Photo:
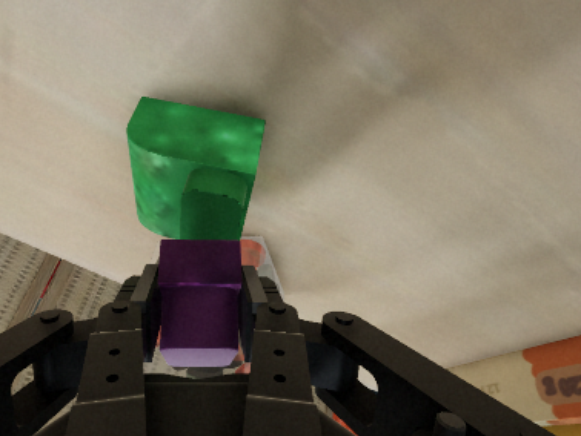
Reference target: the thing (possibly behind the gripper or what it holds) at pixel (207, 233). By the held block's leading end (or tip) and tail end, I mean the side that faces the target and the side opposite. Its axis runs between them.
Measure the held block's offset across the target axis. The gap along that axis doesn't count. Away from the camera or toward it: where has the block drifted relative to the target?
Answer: Away from it
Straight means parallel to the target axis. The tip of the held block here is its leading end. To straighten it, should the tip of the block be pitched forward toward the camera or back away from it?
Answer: The tip should be pitched back away from the camera.
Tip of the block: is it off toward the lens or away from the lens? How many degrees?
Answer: Toward the lens, 9.7°
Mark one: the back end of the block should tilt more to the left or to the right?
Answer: left
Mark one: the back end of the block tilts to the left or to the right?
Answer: right
